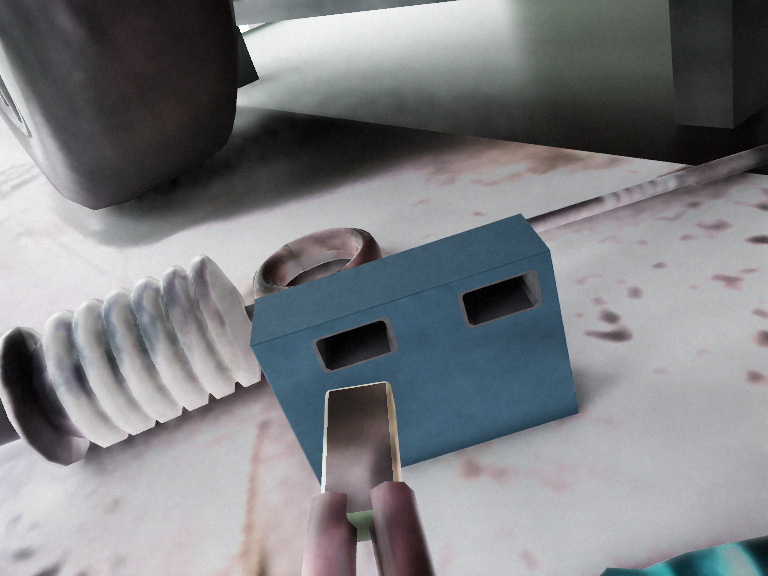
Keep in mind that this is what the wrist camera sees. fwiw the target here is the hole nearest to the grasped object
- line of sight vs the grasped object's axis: 42 deg
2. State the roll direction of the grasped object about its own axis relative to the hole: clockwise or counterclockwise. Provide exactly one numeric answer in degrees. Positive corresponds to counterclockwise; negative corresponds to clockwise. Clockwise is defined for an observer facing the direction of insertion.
-7
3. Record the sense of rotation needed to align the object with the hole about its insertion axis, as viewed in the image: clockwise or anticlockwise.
anticlockwise
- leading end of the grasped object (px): (357,396)
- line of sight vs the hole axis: 35 deg
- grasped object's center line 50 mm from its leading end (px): (374,519)
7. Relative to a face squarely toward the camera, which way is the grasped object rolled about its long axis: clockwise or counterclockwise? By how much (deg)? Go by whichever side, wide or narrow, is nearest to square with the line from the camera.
counterclockwise, 5 deg
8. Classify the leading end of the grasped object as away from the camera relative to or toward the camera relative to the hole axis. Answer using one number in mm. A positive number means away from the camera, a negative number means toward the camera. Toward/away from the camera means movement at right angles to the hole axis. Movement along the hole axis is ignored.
1.2
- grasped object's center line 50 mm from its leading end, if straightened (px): (373,514)
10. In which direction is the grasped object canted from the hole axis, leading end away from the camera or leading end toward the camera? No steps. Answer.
toward
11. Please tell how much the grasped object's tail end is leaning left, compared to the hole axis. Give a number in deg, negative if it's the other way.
0
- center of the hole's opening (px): (355,345)
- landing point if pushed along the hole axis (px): (351,349)
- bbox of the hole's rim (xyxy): [314, 319, 395, 371]
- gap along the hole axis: 27.8 mm
